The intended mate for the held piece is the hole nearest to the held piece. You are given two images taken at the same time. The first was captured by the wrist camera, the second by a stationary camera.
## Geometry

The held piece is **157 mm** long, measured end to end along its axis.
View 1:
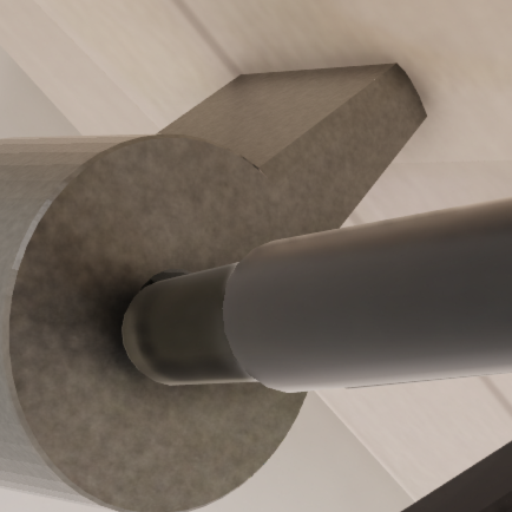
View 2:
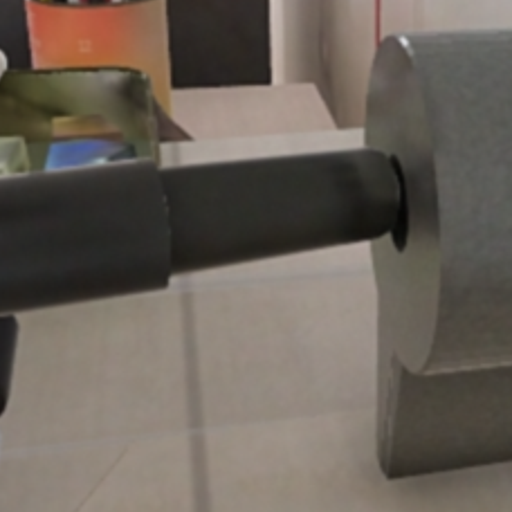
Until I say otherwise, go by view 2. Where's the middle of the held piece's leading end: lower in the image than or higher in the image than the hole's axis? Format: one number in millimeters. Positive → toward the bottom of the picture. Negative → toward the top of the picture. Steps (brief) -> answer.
Leading end at (389, 189), hole at (396, 203)
Gap along the axis ≈ 1.5 mm
Pushed straight in, it lands at (399, 188)
Its miss has a component of 13.9 px toward the top of the picture
Scale that way ≈ 7.16 px/mm
Offset = 13.9 / 7.16 = 1.9 mm
Answer: -1.9
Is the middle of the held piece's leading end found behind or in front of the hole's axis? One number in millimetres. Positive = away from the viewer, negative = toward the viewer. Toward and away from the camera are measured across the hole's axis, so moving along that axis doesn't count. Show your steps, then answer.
View 2: leading end at (389, 189), hole at (396, 203)
View 1: leading end at (161, 334), hole at (177, 325)
Let g be the gap along the axis, d the offset away from view 2's camera, and s the offset downward in view 2
s ≈ -1.9 mm
In view 2 it looks 0.8 mm out along the axis: 0.98 g + 0.21 d = 0.8
In view 1 it looks -1.8 mm out along the axis: 0.6 g + 0.79 d + 0.16 s = -1.8
Solving: g = 1.5 mm, d = -3.0 mm
Answer: -3.0
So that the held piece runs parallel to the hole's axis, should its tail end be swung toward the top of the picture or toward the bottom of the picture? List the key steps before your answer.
Leading end at (389, 189)
30 mm back along its center line: (172, 220)
If it were straight, that would be at (166, 205)
The difference has a component of 15.4 px toward the bottom of the picture
At about 7.78 px/mm, that's 15.4 / 7.78 = 2.0 mm
Its tail end leans asin(2.0 / 30) = 4° that way, so its leading end points toward the top of the picture
Answer: up
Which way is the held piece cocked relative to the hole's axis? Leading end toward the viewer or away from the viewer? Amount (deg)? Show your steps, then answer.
If it were straight, the held piece would be seen about 78° from end-on
It's seen about 66° from end-on
Its tail end leans 78 - 66 = 12° toward the viewer, so its leading end points away from the viewer
Answer: 12° away
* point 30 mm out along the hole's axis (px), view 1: (336, 339)
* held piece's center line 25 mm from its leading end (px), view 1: (259, 321)
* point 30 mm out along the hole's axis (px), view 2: (179, 219)
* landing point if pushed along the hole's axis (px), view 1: (153, 334)
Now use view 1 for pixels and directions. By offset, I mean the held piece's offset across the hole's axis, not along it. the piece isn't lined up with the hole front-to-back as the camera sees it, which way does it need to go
back, away from the camera
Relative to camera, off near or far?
Near
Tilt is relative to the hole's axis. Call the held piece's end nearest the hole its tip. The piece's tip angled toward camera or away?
away
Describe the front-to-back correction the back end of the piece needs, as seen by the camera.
Leaning away from the camera
